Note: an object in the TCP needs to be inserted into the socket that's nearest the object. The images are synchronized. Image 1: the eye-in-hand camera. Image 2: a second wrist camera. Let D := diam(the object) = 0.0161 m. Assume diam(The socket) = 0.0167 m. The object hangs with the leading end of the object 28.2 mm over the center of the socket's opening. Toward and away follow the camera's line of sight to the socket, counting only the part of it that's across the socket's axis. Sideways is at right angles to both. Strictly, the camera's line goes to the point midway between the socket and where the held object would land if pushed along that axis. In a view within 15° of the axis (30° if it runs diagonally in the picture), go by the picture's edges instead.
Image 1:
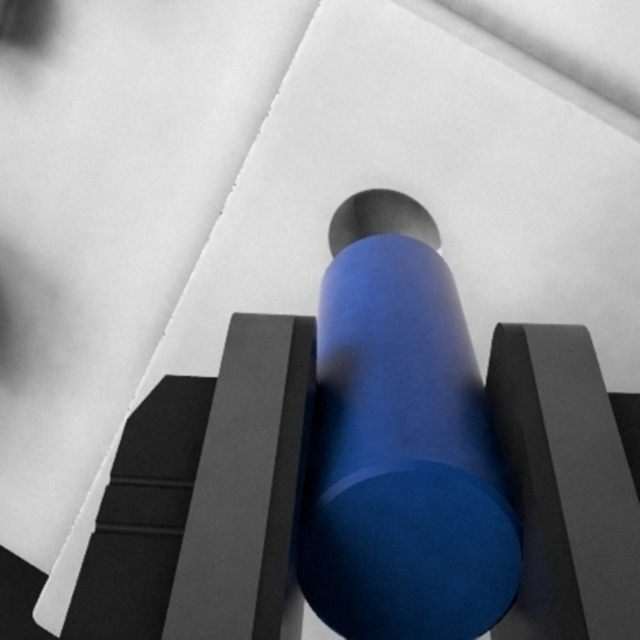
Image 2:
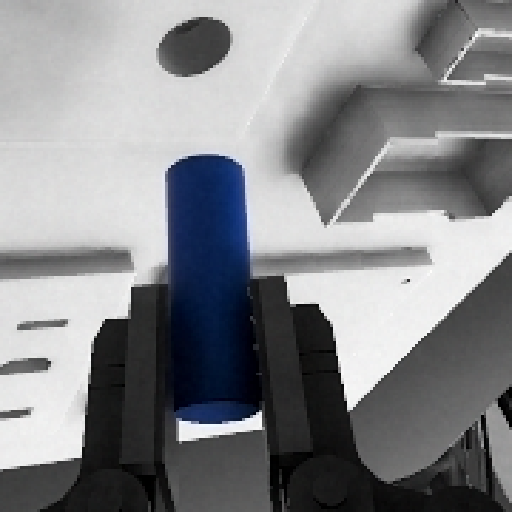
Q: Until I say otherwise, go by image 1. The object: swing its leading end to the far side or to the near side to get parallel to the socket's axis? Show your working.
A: Leading end at (387, 298)
30 mm back along its center line: (398, 426)
If it were straight, that would be at (309, 446)
The difference has a component of 53.9 px to the near side
At about 8.99 px/mm, that's 53.9 / 8.99 = 6.0 mm
Its rear end leans asin(6.0 / 30) = 12° that way, so its leading end points to the far side
Answer: near side
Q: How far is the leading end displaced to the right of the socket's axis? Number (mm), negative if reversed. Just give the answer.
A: +3.9
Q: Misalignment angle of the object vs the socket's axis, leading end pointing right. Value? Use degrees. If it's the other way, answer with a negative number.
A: -11
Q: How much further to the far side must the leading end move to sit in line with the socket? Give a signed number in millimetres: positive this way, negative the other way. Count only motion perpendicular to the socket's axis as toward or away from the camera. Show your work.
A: Image 1: leading end at (387, 298), socket at (384, 243)
Image 2: leading end at (204, 173), socket at (194, 48)
Let g be the gap along the axis, d the offset away from image 1's camera, and s the offset to the right in image 1
s ≈ 3.9 mm
In image 1 it looks 5.2 mm out along the axis: 0.46 g + 0.89 d - 0.03 s = 5.2
In image 2 it looks 23.8 mm out along the axis: 0.73 g - 0.56 d - 0.4 s = 23.8
Solving: g = 28.2 mm, d = -8.6 mm
Answer: +8.6
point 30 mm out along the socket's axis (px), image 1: (324, 342)
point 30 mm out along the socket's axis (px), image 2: (238, 151)
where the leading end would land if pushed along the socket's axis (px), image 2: (166, 76)
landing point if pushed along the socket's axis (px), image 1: (434, 210)
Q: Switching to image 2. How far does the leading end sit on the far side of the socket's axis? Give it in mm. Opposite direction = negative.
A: +5.0
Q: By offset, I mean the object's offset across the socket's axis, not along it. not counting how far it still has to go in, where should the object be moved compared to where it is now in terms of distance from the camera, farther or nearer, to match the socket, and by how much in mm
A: nearer, 5.0 mm
